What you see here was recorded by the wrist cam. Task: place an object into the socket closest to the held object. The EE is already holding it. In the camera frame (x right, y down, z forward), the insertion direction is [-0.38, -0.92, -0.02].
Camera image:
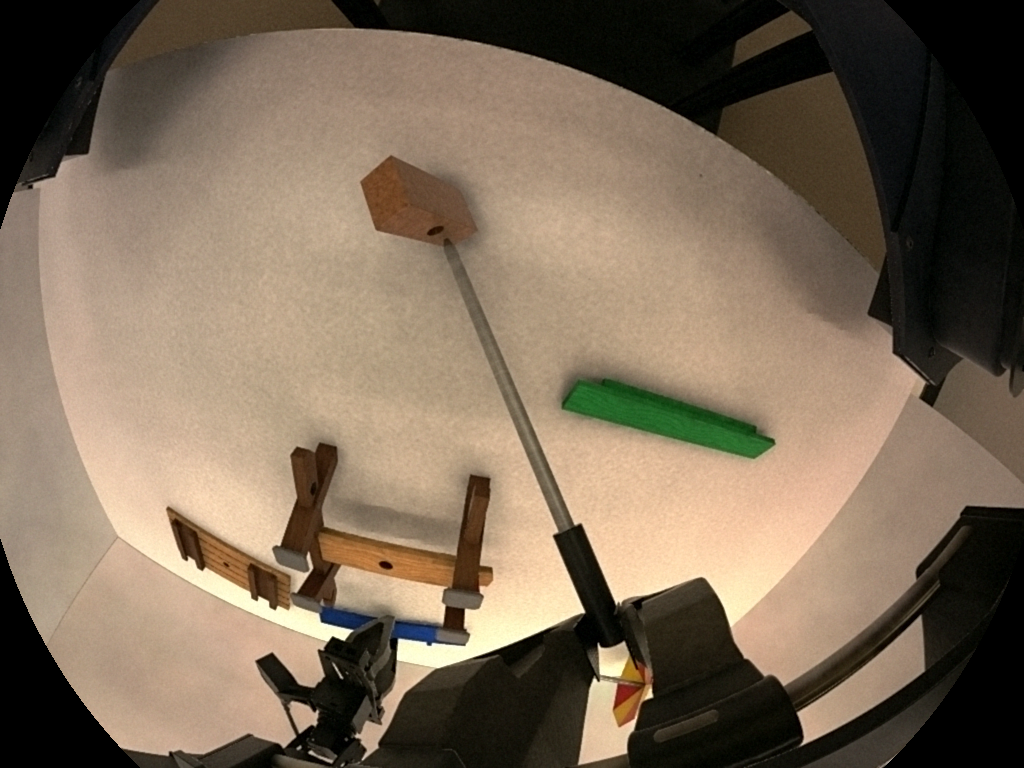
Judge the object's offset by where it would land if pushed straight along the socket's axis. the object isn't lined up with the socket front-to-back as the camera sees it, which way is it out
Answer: back, away from the camera
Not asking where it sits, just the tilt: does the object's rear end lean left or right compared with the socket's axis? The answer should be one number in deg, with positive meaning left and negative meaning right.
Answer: 0
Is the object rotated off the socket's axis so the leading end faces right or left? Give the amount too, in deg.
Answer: 0 degrees
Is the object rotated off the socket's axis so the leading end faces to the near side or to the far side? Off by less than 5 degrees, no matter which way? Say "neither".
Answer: far side
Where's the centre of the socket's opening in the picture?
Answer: (435, 230)
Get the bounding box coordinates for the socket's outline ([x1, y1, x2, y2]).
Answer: [426, 225, 444, 235]
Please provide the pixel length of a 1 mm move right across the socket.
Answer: 2.2
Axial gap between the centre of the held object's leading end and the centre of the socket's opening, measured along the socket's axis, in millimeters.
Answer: 2 mm
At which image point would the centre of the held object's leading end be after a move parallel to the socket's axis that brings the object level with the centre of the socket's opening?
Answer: (444, 235)
